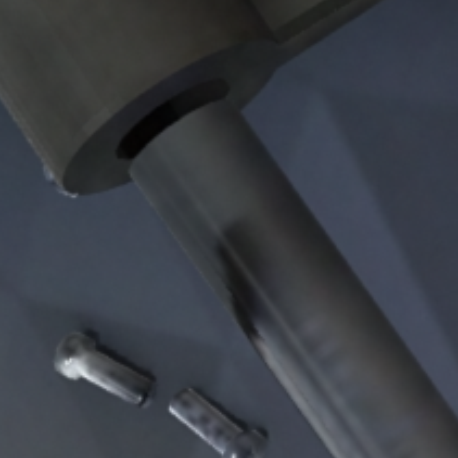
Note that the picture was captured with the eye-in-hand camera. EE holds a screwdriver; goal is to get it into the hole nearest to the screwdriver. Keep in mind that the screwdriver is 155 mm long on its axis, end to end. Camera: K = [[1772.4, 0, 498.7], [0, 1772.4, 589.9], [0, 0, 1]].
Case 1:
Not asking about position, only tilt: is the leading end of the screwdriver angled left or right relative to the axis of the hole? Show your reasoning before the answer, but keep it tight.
Leading end at (181, 137)
10 mm back along its center line: (285, 283)
If it were straight, that would be at (279, 286)
The difference has a component of 6.3 px right
At about 17.64 px/mm, that's 6.3 / 17.64 = 0.4 mm
Its rear end leans asin(0.4 / 10) = 2° that way, so its leading end points left
Answer: Left
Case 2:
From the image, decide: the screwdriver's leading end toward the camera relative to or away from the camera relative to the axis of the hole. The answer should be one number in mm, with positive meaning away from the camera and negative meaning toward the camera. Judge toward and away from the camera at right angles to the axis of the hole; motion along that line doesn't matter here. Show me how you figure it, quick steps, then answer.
Leading end at (181, 137), hole at (173, 119)
Gap along the axis ≈ 2.4 mm
Pushed straight in, it lands at (157, 102)
Its miss has a component of 23.4 px toward the camera
Scale that way ≈ 5.02 px/mm
Offset = 23.4 / 5.02 = 4.7 mm
Answer: -4.7
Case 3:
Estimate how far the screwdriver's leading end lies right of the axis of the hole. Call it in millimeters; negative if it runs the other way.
-0.2
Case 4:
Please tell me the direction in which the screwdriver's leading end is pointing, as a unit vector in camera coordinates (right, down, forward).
[-0.58, -0.81, -0.05]
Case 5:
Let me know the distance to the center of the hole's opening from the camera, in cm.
11.0 cm
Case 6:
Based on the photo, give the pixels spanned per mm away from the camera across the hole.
4.8
